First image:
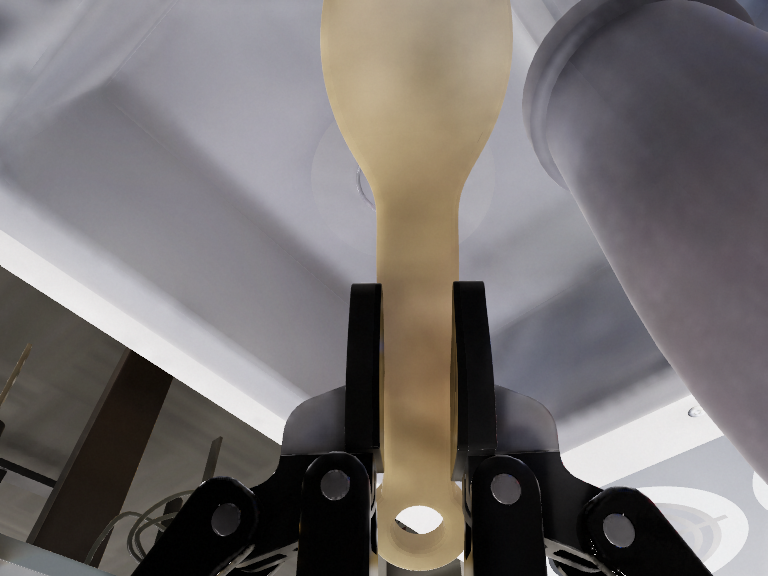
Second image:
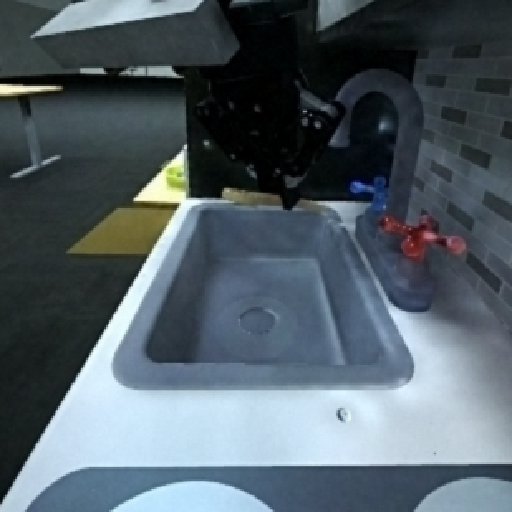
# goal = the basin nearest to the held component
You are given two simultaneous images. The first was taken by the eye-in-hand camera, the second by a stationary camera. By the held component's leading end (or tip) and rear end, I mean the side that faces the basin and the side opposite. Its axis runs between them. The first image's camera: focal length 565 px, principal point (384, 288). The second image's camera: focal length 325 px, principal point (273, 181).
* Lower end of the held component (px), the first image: (414, 277)
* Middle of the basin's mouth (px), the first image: (406, 256)
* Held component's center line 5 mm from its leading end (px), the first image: (415, 283)
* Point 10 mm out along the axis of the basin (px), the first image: (407, 274)
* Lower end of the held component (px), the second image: (284, 205)
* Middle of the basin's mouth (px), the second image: (264, 259)
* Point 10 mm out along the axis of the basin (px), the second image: (265, 249)
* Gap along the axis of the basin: 0.0468 m
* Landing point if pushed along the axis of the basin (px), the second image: (281, 248)
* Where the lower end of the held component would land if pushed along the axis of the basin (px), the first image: (408, 186)
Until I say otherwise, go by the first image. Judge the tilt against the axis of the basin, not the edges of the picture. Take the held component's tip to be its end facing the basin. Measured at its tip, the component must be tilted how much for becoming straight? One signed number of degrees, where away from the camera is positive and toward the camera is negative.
-21°
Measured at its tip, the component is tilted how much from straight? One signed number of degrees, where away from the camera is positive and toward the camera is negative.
+21°
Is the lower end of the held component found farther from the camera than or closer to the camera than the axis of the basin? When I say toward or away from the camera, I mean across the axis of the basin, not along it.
Closer
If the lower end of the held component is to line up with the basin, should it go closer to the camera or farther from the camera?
Farther
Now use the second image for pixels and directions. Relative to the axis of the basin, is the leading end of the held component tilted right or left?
Left
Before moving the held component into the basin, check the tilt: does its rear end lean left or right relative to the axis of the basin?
Right
